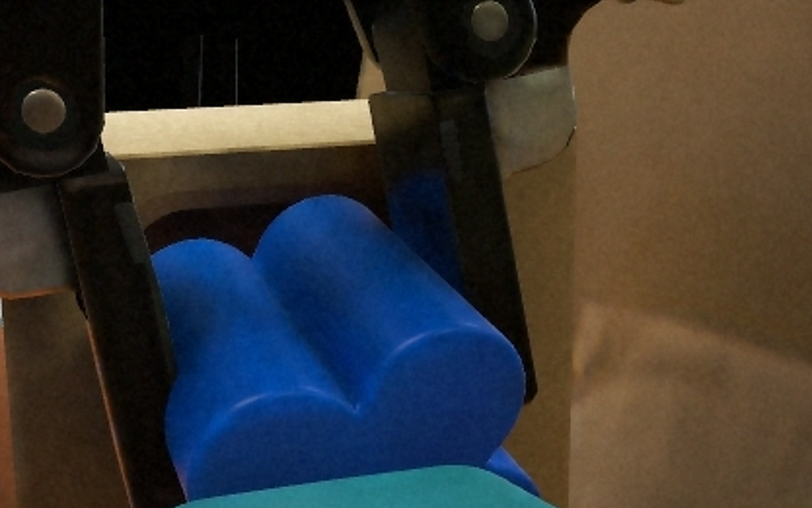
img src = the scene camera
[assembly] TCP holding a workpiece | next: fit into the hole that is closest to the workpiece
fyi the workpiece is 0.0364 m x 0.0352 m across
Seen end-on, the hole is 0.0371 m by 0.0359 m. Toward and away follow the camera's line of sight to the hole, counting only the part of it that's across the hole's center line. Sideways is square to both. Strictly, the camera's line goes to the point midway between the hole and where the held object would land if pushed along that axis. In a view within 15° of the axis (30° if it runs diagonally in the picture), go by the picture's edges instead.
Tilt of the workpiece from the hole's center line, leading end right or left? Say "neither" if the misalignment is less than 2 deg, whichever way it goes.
neither
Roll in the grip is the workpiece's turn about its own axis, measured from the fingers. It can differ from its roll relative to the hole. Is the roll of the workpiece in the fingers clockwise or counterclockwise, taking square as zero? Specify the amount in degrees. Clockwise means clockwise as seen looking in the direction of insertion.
Counterclockwise, 5 deg
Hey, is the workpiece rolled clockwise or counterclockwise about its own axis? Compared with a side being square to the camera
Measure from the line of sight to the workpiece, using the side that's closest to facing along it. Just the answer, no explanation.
Clockwise
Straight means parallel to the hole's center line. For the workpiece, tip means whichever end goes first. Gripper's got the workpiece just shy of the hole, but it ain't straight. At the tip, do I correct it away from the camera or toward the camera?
Away
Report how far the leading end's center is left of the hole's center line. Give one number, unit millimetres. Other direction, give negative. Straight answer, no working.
-1.0
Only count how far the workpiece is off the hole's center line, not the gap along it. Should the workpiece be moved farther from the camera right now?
Yes
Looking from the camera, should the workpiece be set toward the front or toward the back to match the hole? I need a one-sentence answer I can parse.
It should be set toward the back.
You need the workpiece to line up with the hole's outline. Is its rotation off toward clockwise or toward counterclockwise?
It's off toward counterclockwise.
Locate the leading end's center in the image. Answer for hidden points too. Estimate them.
[270, 335]
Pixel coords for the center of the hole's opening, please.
[257, 329]
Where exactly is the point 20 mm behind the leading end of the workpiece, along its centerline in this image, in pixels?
[317, 410]
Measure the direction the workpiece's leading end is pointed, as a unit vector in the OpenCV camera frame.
[-0.32, -0.31, 0.90]
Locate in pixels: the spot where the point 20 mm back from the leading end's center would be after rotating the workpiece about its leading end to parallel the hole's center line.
[304, 389]
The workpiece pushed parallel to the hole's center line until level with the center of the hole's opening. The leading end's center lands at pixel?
[258, 317]
